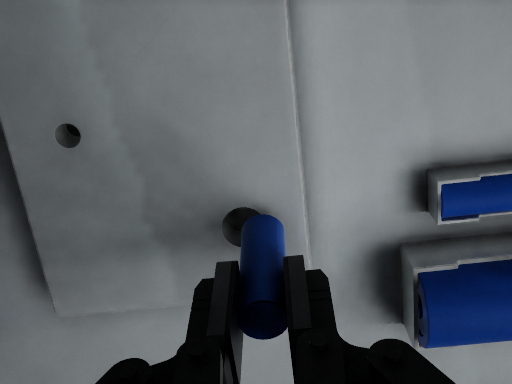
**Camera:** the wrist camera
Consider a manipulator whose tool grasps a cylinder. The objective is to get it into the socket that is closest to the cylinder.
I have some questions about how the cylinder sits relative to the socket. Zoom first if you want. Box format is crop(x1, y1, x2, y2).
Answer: crop(170, 170, 330, 330)
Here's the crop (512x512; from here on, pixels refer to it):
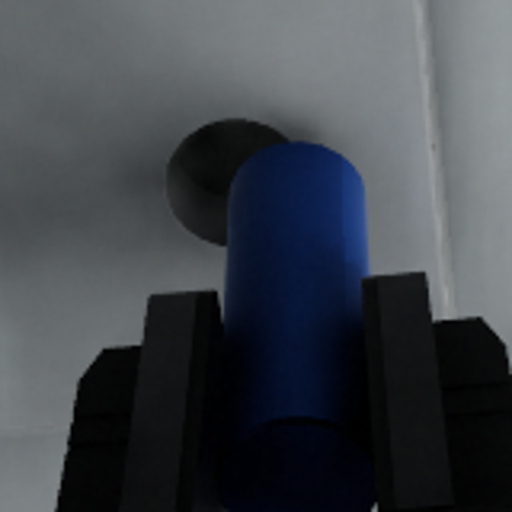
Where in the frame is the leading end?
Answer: [297, 197]
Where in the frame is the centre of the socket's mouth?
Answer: [236, 184]
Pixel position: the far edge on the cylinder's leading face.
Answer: [296, 252]
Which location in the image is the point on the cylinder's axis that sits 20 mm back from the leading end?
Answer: [297, 300]
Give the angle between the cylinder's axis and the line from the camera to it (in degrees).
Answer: 34.1
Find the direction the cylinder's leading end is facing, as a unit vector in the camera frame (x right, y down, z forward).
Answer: [0.01, -0.51, 0.86]
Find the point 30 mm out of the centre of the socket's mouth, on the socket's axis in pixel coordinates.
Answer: [231, 308]
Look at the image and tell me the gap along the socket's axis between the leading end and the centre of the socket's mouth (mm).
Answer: 3
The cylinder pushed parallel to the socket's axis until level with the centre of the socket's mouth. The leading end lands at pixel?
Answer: [297, 184]
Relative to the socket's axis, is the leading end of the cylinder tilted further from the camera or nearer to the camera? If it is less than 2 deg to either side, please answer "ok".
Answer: Nearer
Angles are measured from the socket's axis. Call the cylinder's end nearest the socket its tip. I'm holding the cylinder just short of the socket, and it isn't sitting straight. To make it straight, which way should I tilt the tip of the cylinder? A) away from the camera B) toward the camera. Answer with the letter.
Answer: A
